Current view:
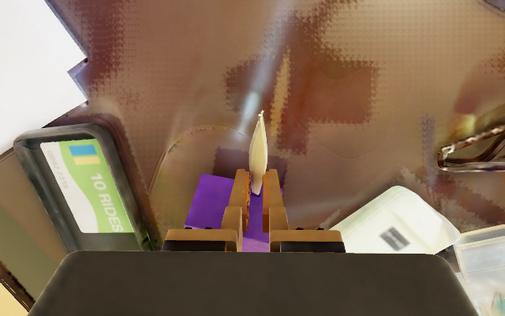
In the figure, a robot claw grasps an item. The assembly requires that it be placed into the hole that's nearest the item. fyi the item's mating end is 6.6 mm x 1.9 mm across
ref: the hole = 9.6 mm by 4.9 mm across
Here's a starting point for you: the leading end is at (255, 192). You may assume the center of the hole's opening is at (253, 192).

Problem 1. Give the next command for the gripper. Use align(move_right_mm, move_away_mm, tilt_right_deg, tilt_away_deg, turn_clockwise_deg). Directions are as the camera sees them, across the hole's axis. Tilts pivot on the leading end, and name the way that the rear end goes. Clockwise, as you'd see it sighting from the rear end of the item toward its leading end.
align(-1.3, 8.4, -2, -2, -16)
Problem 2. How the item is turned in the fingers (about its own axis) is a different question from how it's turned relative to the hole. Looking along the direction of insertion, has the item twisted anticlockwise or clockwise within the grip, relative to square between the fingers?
clockwise
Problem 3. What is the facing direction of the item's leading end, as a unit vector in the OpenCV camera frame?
[-0.03, 0.57, 0.82]
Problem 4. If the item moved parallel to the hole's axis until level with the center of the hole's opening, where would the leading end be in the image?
(255, 204)
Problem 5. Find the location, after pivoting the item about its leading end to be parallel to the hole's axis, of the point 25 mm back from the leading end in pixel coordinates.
(256, 170)
